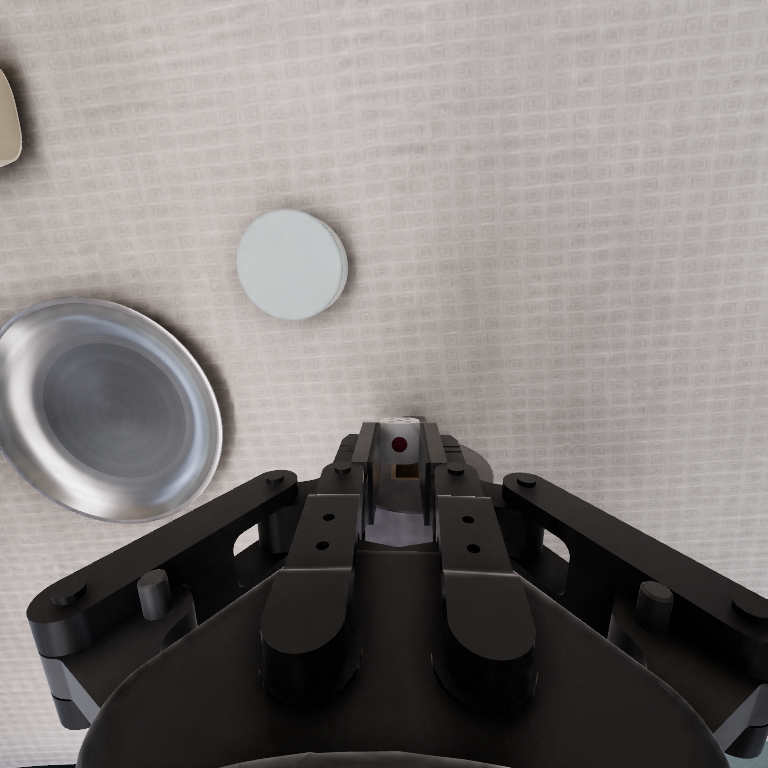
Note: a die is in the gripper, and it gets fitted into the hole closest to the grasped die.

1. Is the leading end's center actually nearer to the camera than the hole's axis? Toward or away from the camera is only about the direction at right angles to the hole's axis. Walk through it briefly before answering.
Leading end at (399, 459), hole at (415, 467)
Gap along the axis ≈ 8.1 mm
Pushed straight in, it lands at (400, 477)
Its miss has a component of 9.8 px nearer to the camera
Scale that way ≈ 1.17 px/mm
Offset = 9.8 / 1.17 = 8.4 mm
Answer: Yes
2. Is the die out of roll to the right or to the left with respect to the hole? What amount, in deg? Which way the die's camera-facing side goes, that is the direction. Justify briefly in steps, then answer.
Across its leading end, its midline runs from (379, 459) to (419, 459)
Matched to the hole, that would run from (380, 459) to (419, 459)
So it's rolled about 0°
Answer: 0 degrees
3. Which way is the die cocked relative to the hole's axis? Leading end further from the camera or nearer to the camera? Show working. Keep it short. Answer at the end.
Leading end at (399, 459)
10 mm back along its center line: (399, 435)
If it were straight, that would be at (399, 437)
The difference has a component of 2.1 px further from the camera
At about 1.02 px/mm, that's 2.1 / 1.02 = 2.1 mm
Its back end leans asin(2.1 / 10) = 12° that way, so its leading end points nearer to the camera
Answer: Nearer
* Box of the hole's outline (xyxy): [394, 457, 439, 478]
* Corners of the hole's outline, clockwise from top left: (395, 457), (435, 457), (439, 478), (394, 478)
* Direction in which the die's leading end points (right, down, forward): [0.01, 1.00, 0.08]
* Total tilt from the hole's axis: 12 degrees
